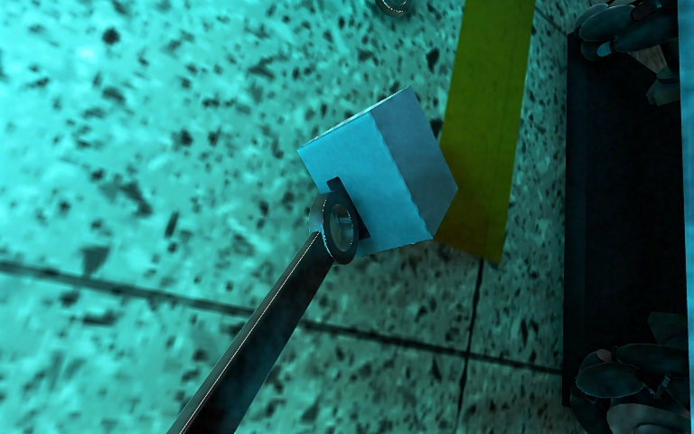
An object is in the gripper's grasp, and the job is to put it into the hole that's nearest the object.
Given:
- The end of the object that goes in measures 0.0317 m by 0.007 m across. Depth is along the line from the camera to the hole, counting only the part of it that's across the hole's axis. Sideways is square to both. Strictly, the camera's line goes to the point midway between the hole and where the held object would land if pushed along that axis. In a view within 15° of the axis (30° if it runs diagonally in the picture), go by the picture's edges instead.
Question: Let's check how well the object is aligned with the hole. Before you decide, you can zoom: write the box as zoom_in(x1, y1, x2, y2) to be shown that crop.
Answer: zoom_in(110, 120, 420, 430)
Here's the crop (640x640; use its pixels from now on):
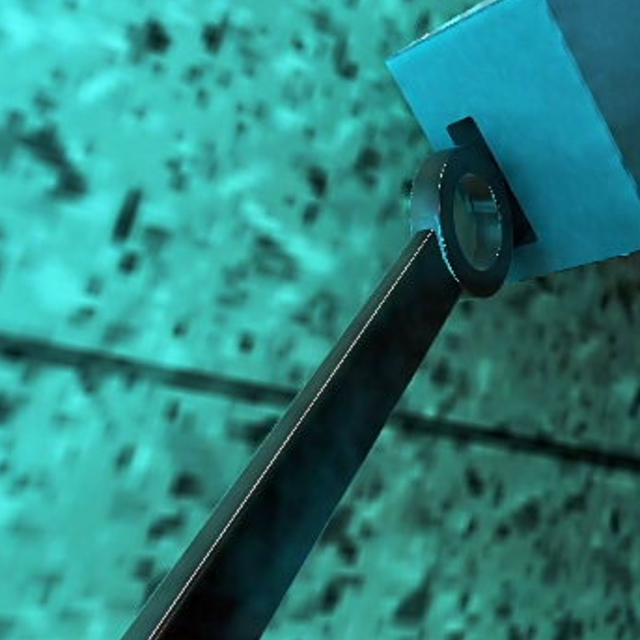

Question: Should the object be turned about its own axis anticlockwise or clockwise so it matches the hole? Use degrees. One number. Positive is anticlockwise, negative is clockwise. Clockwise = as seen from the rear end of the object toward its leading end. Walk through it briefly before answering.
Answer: Across its leading end, its midline runs from (479,158) to (500,210)
Matched to the hole, that would run from (474,159) to (505,208)
So it's rolled about 11° clockwise
So: +11

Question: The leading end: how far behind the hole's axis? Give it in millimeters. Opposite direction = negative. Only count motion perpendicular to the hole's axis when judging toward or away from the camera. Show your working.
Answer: Leading end at (490,184), hole at (492,184)
Gap along the axis ≈ 1.0 mm
Pushed straight in, it lands at (492,182)
Its miss has a component of 1.2 px toward the viewer
Scale that way ≈ 3.52 px/mm
Offset = 1.2 / 3.52 = 0.3 mm
So: -0.3

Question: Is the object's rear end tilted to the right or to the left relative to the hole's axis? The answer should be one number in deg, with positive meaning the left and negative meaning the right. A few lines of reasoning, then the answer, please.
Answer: Leading end at (490,184)
50 mm back along its center line: (395,330)
If it were straight, that would be at (366,311)
The difference has a component of 33.6 px to the right
At about 5.77 px/mm, that's 33.6 / 5.77 = 5.8 mm
Its rear end leans asin(5.8 / 50) = 7° that way, so its leading end points to the left
So: -7

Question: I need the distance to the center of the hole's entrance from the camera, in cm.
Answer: 17.5 cm

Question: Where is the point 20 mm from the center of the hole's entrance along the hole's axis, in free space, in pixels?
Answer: (450,227)

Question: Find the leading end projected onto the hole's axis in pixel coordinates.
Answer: (490,186)

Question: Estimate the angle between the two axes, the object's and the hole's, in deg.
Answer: 7
